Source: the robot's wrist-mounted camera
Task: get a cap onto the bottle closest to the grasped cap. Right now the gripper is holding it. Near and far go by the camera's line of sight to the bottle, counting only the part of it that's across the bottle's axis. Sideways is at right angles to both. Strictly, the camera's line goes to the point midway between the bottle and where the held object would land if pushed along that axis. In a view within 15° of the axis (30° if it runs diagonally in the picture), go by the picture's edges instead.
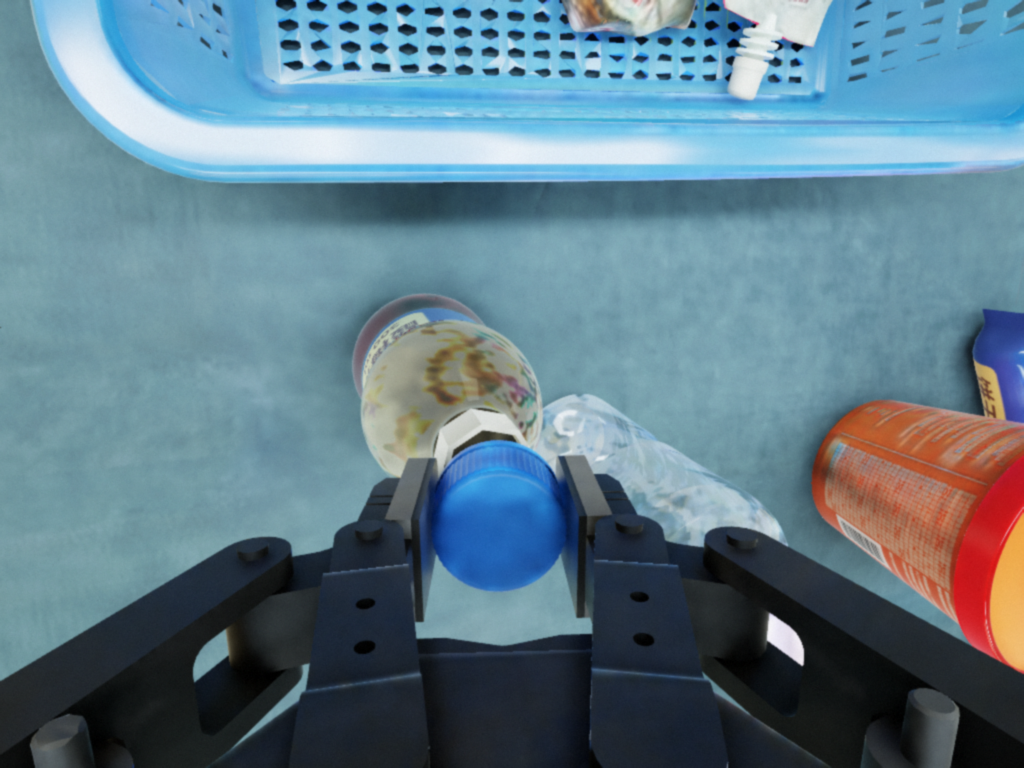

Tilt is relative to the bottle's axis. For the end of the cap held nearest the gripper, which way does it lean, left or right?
left
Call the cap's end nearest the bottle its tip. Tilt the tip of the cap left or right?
Left
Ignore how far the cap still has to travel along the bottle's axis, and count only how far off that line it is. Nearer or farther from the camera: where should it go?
nearer
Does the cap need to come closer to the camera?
Yes.
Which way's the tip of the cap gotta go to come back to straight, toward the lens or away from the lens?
Toward
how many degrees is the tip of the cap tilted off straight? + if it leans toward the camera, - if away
-5°
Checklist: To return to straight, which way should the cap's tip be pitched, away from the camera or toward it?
The tip should be pitched 5° toward the camera.
